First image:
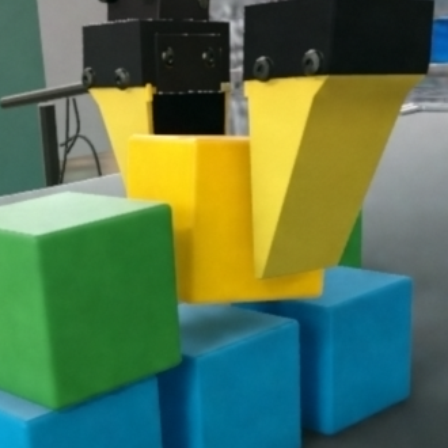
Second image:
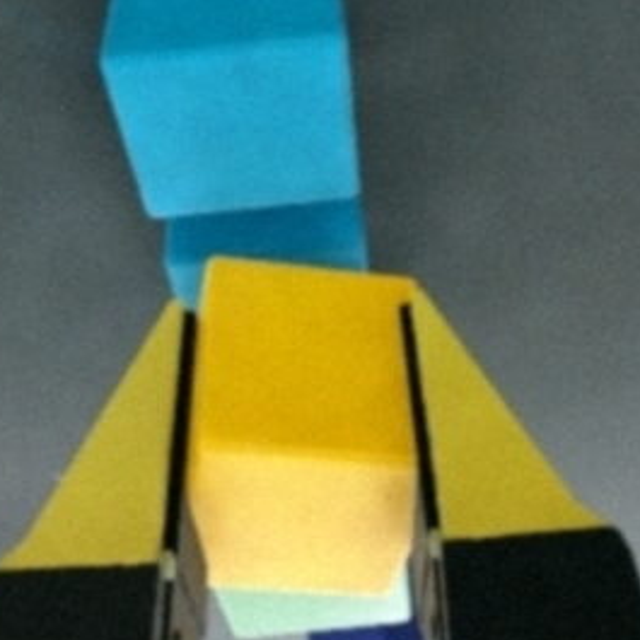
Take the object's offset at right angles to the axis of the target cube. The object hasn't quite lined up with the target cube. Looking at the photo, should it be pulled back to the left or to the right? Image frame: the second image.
It should be pulled back to the left.
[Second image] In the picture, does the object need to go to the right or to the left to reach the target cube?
It needs to go to the left.
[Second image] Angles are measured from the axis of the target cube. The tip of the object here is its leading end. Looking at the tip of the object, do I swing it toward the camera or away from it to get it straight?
Toward
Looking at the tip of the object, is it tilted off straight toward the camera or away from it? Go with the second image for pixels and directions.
Away
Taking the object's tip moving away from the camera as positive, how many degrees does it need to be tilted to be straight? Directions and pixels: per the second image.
-8°
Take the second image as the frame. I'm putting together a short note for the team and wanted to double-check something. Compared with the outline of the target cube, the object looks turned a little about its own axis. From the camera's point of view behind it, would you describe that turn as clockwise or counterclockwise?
Clockwise
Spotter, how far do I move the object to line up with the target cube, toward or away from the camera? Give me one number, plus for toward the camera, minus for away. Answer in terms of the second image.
-4.1 mm
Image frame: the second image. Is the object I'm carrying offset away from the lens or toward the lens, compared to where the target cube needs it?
It's offset toward the lens.
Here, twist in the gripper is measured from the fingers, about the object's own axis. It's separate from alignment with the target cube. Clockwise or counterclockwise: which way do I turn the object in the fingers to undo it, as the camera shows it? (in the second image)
counterclockwise
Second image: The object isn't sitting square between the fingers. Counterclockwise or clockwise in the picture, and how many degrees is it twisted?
Clockwise, 16°
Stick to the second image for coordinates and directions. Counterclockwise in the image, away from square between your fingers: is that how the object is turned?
No
